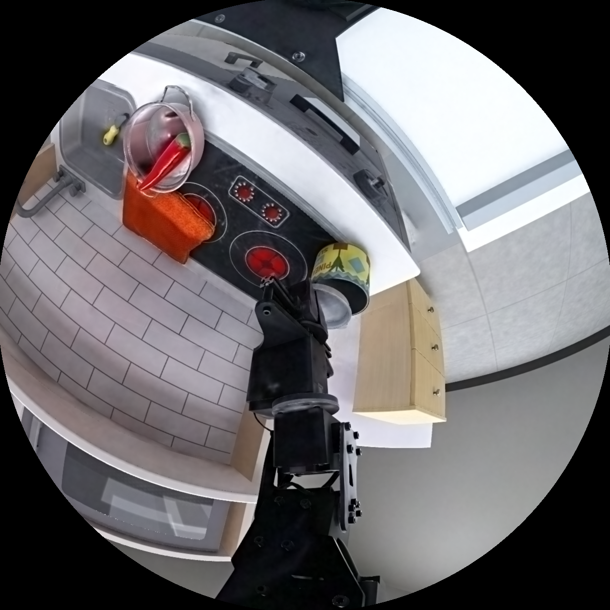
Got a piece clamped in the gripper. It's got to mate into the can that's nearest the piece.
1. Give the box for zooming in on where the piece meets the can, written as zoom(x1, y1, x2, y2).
zoom(240, 240, 390, 390)
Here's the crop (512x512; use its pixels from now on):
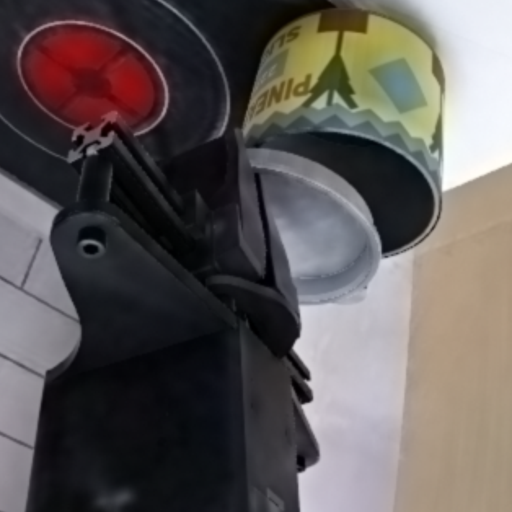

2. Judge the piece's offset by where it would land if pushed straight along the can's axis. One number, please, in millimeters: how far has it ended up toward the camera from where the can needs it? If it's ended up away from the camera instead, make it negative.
-5.1 mm

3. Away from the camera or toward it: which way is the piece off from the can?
away

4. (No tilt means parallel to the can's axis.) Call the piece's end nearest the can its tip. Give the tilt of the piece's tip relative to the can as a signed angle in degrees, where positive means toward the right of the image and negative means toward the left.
+3°

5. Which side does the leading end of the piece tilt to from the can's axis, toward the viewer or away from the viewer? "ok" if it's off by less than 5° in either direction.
ok

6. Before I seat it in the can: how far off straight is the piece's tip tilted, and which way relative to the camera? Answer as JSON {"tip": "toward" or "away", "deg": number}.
{"tip": "away", "deg": 2}

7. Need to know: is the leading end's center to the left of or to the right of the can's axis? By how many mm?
15.7 mm left
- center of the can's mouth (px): (333,201)
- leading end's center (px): (276,217)
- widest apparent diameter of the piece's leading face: 197 px
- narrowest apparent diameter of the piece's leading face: 119 px
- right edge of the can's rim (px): (431,220)
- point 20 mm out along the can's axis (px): (324,258)
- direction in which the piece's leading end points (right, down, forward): [0.27, -0.77, 0.58]
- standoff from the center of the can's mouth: 5.9 mm
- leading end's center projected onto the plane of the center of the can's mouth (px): (279,201)
